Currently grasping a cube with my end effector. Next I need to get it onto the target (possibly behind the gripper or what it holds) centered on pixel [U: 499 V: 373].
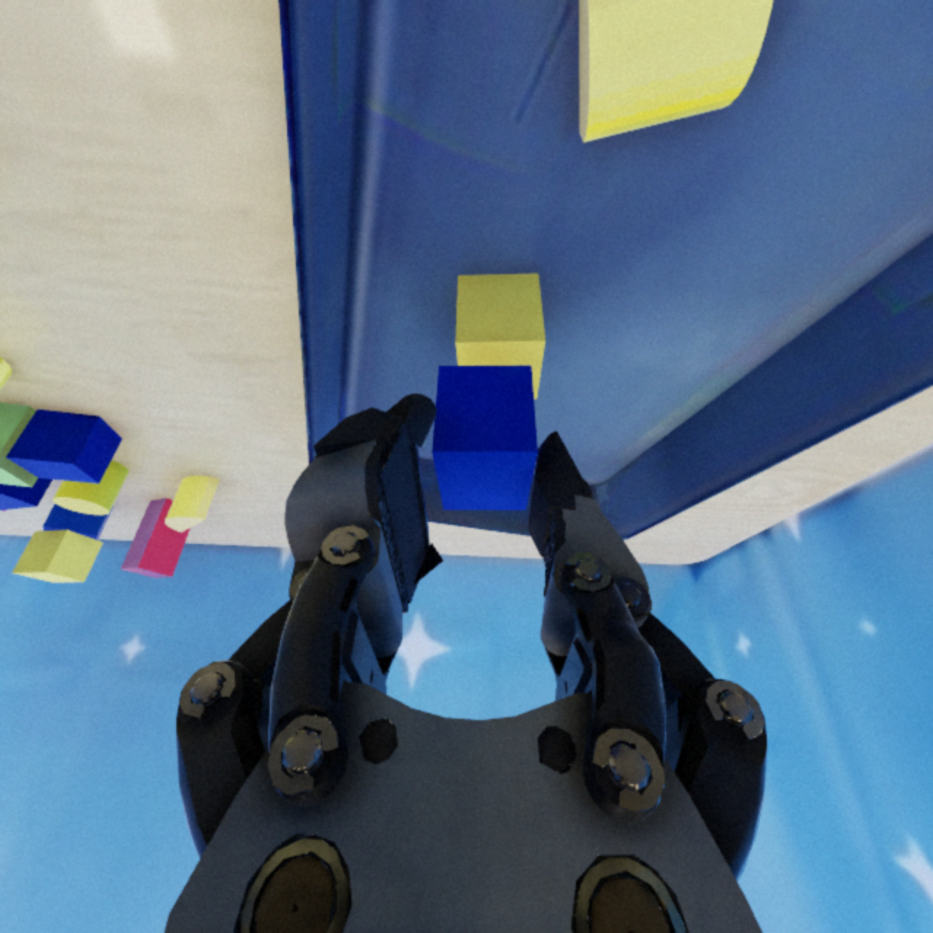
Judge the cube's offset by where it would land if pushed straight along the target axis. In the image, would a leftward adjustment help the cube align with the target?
No
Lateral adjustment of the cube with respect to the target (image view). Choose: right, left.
Right
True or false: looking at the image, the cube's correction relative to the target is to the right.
True
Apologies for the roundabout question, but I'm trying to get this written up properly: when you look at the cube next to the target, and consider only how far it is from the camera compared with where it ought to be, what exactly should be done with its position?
Move it closer to the camera
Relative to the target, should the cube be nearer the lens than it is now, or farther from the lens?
Nearer
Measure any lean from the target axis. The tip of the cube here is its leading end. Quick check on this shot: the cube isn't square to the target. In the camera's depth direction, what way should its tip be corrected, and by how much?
Toward the camera, 2°
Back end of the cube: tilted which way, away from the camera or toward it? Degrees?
Toward the camera, 2°
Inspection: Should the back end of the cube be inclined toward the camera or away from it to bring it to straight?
The back end should be inclined 2° away from the camera.
